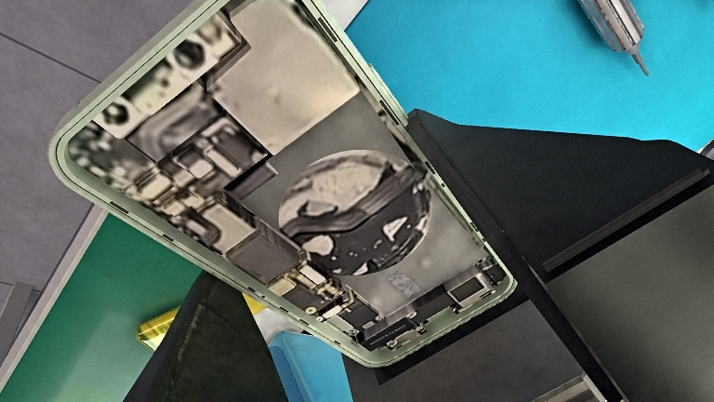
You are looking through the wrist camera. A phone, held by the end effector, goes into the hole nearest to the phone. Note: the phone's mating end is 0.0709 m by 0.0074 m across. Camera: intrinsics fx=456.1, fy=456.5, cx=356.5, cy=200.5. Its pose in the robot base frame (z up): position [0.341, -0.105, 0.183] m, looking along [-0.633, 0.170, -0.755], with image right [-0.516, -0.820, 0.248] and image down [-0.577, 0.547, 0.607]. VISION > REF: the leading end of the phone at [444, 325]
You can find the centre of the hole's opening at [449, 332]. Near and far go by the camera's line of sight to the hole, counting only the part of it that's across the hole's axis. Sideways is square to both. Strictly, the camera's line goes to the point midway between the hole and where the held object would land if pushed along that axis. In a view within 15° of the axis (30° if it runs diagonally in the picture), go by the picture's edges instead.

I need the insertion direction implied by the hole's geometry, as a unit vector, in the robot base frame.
[-1.00, -0.01, 0.00]
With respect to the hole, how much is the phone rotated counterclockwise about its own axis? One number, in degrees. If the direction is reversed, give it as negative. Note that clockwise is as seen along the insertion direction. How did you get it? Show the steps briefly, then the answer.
Across its leading end, its midline runs from [385, 359] to [507, 289]
Matched to the hole, that would run from [385, 360] to [507, 288]
So it's rolled about 1° clockwise
Final answer: -1
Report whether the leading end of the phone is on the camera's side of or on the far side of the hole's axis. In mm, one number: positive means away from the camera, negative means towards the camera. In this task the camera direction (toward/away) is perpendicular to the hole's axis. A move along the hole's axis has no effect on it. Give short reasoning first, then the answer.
Leading end at [444, 325], hole at [449, 332]
Gap along the axis ≈ 2.3 mm
Pushed straight in, it lands at [446, 327]
Its miss has a component of 5.4 px away from the camera
Scale that way ≈ 2.19 px/mm
Offset = 5.4 / 2.19 = 2.5 mm
Final answer: 2.5
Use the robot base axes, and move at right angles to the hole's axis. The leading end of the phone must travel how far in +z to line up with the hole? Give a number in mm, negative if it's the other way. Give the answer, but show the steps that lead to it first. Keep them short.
Move down in the image ≈ 0.5 mm, along [-0.01, 0.95, 0.31]
Move away from the camera ≈ -2.5 mm, along [0.00, 0.31, -0.95]
z: 0.5 × 0.31 + -2.5 × -0.95 = 2.5 mm
Final answer: 2.5
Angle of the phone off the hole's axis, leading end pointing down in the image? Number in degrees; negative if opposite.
-1
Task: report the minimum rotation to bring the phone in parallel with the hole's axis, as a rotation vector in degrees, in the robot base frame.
[0, 0, -1]
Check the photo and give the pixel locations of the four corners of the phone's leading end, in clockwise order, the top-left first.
[383, 352], [503, 281], [512, 296], [388, 367]
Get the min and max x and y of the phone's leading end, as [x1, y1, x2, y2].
[383, 281, 512, 367]
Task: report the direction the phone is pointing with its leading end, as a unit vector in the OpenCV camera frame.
[0.54, 0.55, 0.63]
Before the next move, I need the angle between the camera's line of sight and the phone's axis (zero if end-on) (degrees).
33°
